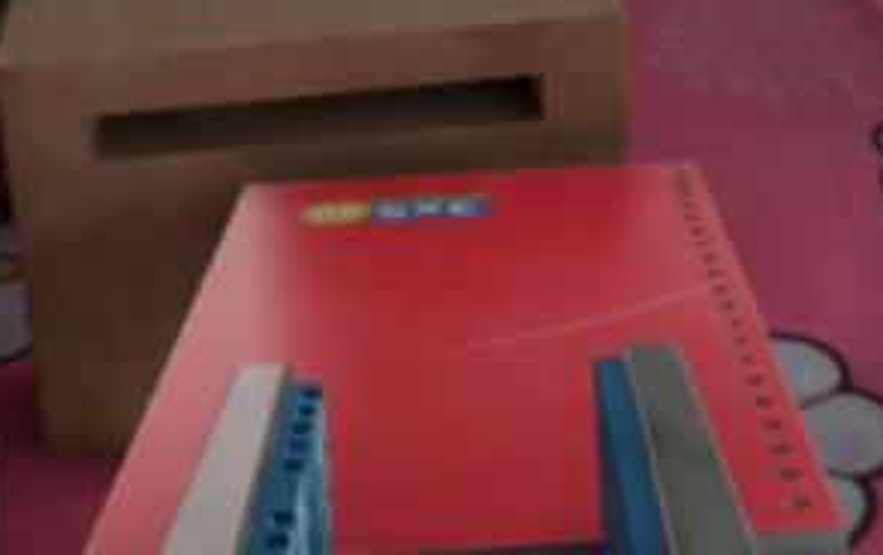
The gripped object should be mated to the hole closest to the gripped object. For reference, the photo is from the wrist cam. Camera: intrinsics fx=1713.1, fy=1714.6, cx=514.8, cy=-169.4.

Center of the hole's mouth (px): [320, 117]
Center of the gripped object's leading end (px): [471, 188]
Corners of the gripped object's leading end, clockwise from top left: [245, 185], [694, 160], [695, 191], [248, 216]
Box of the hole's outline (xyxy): [87, 73, 544, 162]
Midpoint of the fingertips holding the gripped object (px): [462, 462]
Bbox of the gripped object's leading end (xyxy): [245, 160, 695, 216]
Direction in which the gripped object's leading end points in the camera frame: [-0.02, -0.10, 0.99]
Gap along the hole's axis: 18.6 mm
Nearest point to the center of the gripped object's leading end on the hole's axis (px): [325, 168]
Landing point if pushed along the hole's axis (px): [459, 137]
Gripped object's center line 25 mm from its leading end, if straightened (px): [490, 267]

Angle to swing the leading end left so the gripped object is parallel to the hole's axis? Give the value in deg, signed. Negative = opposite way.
6

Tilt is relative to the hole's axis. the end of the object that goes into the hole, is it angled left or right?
right

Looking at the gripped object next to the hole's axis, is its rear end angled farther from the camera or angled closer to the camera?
Closer

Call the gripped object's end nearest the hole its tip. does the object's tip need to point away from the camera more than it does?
no

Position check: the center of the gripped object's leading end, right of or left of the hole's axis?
Right

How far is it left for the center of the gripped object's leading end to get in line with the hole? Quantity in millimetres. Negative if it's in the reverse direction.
24.8

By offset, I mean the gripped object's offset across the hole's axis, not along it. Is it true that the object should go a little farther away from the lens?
No

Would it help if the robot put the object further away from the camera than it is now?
No
